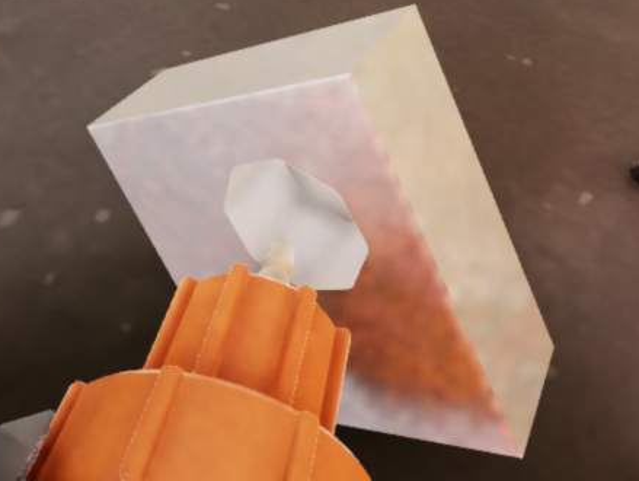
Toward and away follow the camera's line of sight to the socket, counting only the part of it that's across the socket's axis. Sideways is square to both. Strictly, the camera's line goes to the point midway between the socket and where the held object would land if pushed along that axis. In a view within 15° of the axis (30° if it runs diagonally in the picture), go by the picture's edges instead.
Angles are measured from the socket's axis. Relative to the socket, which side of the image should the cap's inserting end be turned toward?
Right

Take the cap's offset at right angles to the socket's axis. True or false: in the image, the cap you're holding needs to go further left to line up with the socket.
True

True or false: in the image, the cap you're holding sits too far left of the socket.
False

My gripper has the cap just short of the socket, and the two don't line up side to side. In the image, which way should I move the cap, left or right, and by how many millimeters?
Left, 2 mm
